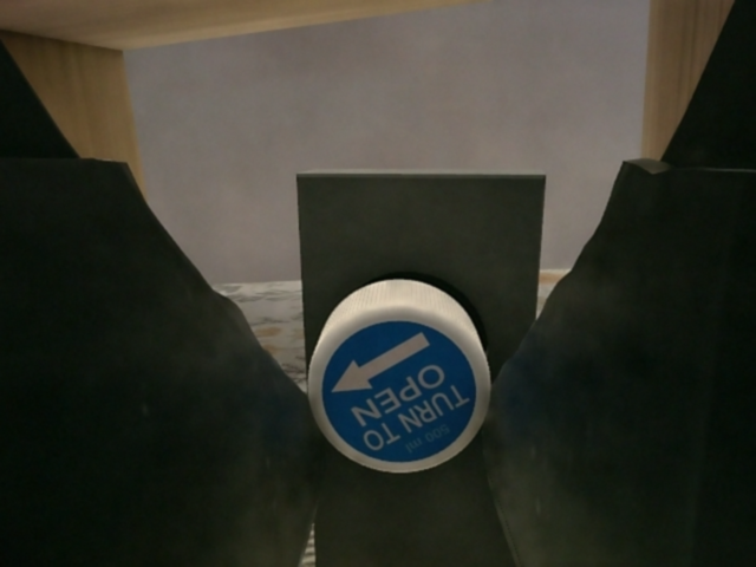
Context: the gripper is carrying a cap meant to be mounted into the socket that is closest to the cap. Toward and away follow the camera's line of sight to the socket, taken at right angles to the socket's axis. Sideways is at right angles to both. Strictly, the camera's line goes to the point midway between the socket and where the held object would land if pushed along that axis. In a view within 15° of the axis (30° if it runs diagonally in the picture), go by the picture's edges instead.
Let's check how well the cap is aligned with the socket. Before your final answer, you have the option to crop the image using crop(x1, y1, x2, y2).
crop(220, 190, 540, 510)
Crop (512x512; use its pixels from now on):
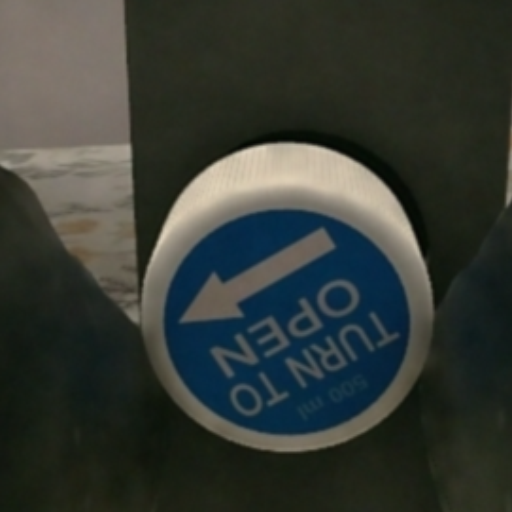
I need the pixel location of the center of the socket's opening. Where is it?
(303, 249)
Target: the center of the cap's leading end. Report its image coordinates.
(286, 267)
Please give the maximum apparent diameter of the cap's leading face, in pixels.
258 px
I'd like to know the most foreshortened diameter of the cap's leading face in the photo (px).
240 px
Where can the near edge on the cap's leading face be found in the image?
(336, 150)
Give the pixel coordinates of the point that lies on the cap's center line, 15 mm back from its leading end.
(286, 323)
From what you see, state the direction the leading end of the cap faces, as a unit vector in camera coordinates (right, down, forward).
[0.04, -0.25, 0.97]
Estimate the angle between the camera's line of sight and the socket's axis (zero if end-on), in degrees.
24°
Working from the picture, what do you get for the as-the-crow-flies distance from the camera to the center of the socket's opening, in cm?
11.3 cm
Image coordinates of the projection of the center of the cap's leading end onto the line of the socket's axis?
(289, 281)
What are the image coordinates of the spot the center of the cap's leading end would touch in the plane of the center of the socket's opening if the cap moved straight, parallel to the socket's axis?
(300, 236)
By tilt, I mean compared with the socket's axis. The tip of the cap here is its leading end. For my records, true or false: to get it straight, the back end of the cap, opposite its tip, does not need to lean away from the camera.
False
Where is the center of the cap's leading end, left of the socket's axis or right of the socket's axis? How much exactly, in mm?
left, 0.9 mm
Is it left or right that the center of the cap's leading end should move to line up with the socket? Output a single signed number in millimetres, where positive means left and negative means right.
-0.9
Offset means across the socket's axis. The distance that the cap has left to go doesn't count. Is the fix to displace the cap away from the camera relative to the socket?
Yes
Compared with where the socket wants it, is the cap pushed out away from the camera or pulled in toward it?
Pulled in
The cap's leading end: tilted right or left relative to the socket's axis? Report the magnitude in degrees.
left, 9°
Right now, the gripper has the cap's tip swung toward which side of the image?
Left
